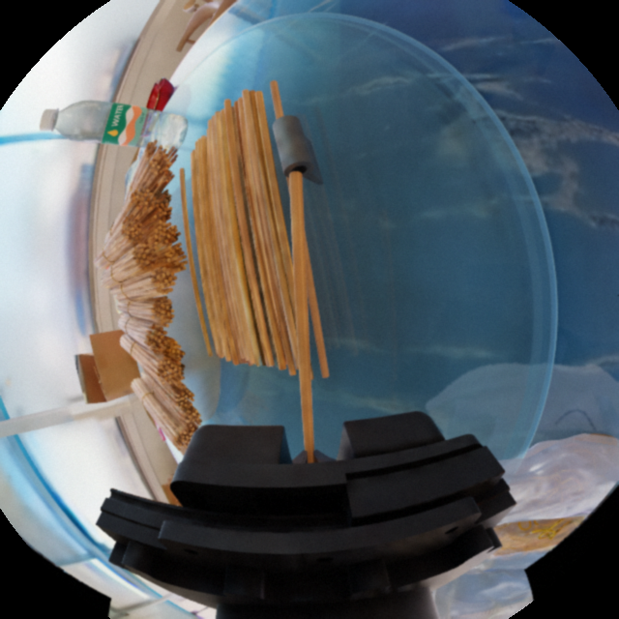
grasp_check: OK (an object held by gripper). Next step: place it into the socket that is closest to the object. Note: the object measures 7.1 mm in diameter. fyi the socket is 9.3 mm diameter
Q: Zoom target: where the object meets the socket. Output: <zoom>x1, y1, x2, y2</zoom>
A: <zoom>260, 130, 360, 230</zoom>
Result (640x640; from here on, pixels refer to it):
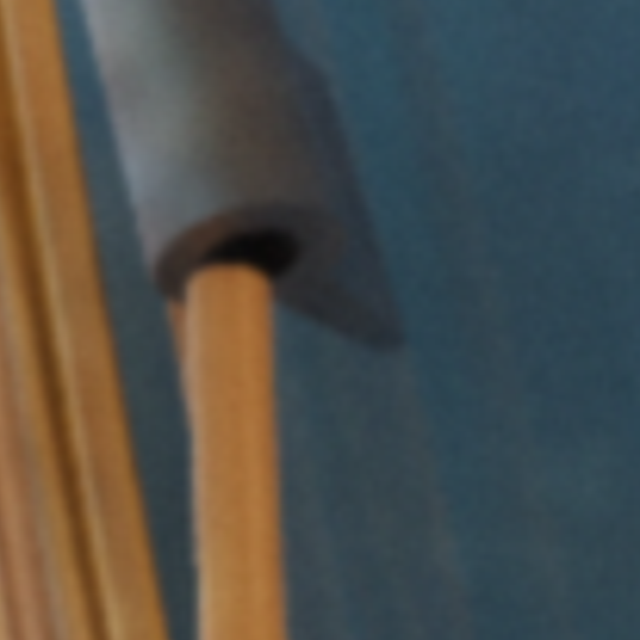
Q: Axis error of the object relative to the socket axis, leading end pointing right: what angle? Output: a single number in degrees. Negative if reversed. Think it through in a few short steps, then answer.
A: Leading end at (228, 281)
30 mm back along its center line: (241, 594)
If it were straight, that would be at (305, 574)
The difference has a component of 67.9 px left
At about 12.05 px/mm, that's 67.9 / 12.05 = 5.6 mm
Its back end leans asin(5.6 / 30) = 11° that way, so its leading end points right
Final answer: 11
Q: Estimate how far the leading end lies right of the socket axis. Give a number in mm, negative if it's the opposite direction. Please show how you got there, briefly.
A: Leading end at (228, 281), socket at (250, 259)
Gap along the axis ≈ 3.4 mm
Pushed straight in, it lands at (220, 251)
Its miss has a component of 27.3 px left
Scale that way ≈ 11.2 px/mm
Offset = 27.3 / 11.2 = 2.4 mm
Final answer: -2.4
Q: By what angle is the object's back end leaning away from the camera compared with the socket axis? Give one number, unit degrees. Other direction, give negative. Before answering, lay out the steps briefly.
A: If it were straight, the object would be seen about 58° from end-on
It's seen about 64° from end-on
Its back end leans 64 - 58 = 6° away from the camera, so its leading end points towards the camera
Final answer: 6
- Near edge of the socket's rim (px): (243, 232)
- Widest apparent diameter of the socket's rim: 104 px
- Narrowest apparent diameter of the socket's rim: 53 px
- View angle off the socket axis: 57 degrees
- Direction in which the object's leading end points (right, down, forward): [-0.05, -1.00, -0.08]
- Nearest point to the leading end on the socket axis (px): (258, 288)
